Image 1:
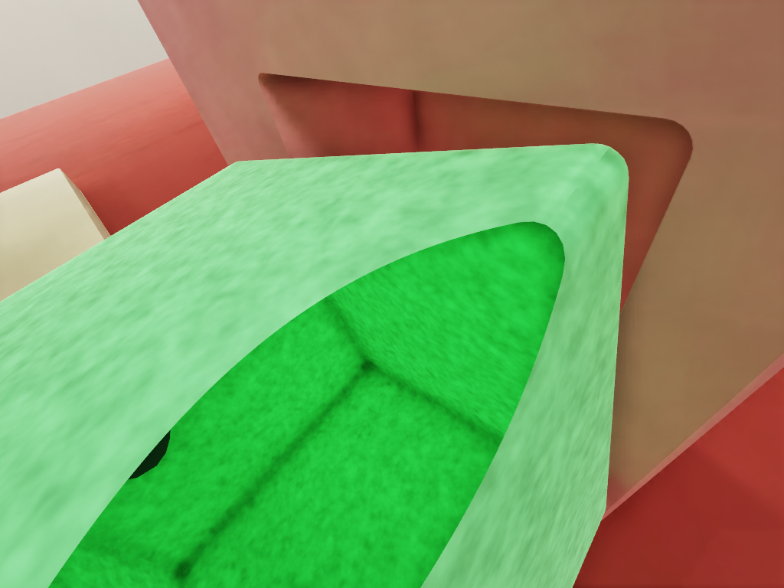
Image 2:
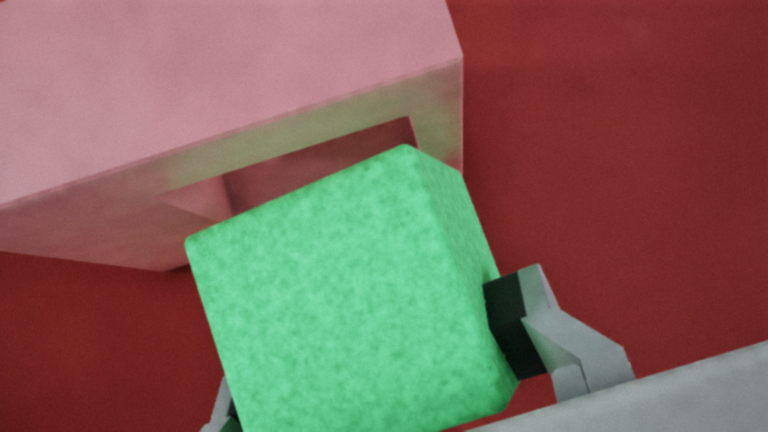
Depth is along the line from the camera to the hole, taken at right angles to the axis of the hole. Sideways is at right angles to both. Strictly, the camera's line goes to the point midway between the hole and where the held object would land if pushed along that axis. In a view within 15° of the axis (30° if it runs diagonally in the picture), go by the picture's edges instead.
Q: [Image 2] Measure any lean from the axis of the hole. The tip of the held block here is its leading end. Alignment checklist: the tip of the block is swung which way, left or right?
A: left
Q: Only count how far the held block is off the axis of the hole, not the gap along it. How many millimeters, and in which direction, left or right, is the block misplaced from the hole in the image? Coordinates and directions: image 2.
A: 5 mm, right
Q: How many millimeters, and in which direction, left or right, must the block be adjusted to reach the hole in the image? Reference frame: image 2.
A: 5 mm, left
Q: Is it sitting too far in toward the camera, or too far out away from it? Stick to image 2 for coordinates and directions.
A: Too far out away from it
